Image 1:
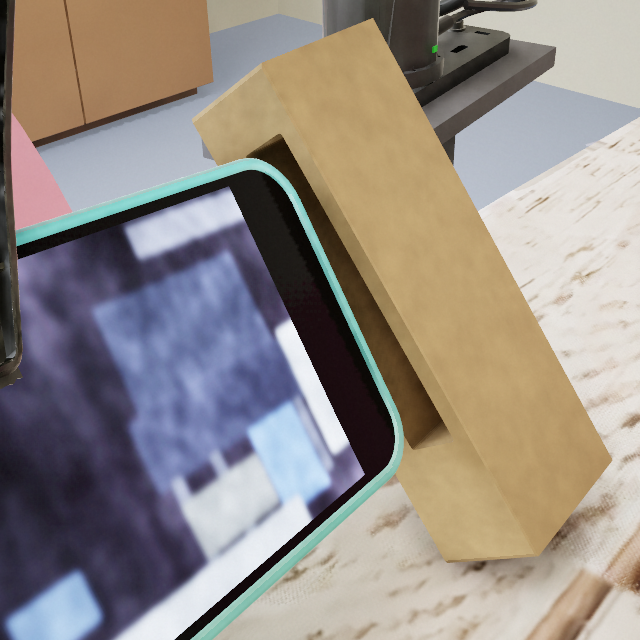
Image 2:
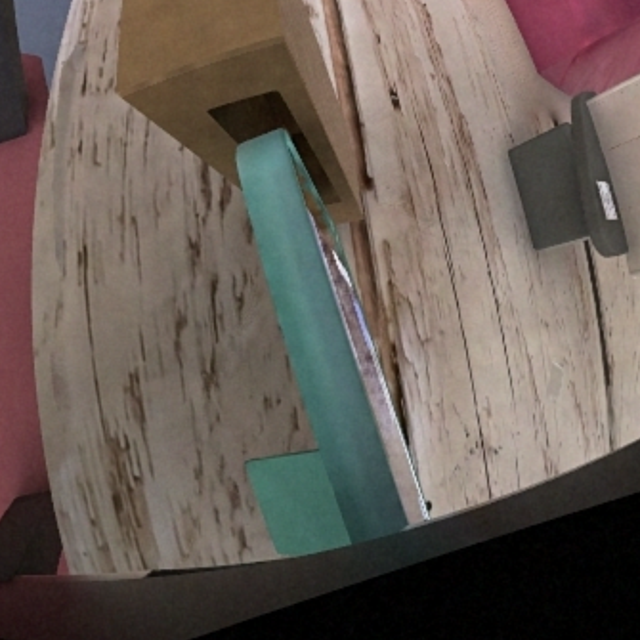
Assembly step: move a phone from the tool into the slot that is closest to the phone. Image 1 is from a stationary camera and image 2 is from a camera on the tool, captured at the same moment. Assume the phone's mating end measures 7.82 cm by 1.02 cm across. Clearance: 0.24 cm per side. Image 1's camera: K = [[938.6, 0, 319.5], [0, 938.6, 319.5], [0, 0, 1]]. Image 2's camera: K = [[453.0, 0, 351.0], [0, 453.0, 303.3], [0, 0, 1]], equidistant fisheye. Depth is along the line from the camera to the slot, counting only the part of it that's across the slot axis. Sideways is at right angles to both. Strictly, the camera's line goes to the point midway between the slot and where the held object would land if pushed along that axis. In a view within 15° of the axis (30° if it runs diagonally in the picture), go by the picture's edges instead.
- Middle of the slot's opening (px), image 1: [349, 298]
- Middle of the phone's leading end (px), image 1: [333, 308]
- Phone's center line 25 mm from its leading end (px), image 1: [269, 345]
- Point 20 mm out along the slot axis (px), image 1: [295, 337]
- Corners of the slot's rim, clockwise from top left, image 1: [244, 157], [280, 132], [454, 441], [411, 450]
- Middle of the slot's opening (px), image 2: [293, 168]
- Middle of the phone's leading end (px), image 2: [295, 187]
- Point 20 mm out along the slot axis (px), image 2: [304, 239]
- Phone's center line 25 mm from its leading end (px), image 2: [321, 273]
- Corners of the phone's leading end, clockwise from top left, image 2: [236, 139], [282, 121], [331, 218], [303, 228]
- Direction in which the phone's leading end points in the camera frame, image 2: [-0.30, -0.94, 0.16]
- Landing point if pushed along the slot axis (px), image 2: [292, 168]
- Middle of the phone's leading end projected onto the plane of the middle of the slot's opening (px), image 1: [348, 298]
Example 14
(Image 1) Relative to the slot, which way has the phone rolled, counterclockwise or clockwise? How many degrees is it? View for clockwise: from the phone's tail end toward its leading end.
2° clockwise
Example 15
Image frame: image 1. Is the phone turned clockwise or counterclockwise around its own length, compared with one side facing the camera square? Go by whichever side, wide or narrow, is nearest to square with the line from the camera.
Clockwise
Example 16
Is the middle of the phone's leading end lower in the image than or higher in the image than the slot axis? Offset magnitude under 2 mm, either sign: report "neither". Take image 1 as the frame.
neither
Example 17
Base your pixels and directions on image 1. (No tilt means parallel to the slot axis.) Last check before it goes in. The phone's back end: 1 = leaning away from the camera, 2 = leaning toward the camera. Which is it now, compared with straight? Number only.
2
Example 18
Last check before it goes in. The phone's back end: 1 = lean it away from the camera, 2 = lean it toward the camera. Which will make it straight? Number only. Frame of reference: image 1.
1
